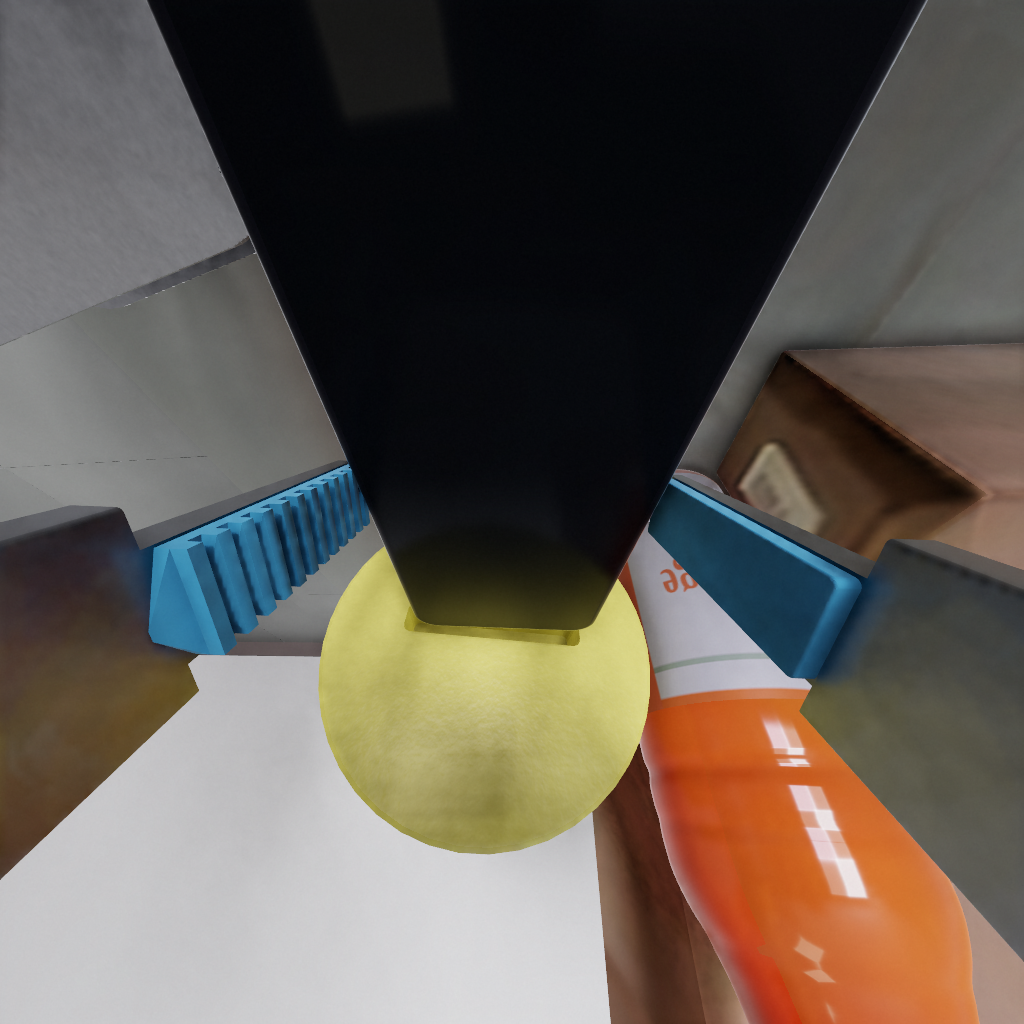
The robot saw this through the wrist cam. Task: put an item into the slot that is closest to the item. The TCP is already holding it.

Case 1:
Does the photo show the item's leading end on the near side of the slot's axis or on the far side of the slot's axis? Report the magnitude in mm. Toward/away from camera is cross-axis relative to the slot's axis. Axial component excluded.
1.1 mm to the far side
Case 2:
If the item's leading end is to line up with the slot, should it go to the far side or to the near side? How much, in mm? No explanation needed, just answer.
1.1 mm to the near side
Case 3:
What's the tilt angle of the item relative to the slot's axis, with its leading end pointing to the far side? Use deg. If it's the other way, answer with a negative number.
+1
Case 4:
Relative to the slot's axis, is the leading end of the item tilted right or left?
Right
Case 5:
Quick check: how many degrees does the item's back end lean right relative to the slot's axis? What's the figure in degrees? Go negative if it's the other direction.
-4
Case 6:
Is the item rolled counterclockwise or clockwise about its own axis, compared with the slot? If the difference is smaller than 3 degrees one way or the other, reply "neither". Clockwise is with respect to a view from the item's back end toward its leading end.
neither
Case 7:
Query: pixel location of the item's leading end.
(504, 619)
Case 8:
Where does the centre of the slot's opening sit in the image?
(493, 624)
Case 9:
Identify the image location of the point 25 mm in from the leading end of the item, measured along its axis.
(505, 591)
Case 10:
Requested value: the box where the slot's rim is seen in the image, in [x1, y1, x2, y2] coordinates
[402, 602, 580, 646]
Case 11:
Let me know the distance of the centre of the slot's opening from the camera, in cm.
15.5 cm
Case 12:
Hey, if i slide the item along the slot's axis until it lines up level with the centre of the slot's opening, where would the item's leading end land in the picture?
(503, 623)
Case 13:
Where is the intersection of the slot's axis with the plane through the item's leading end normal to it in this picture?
(494, 619)
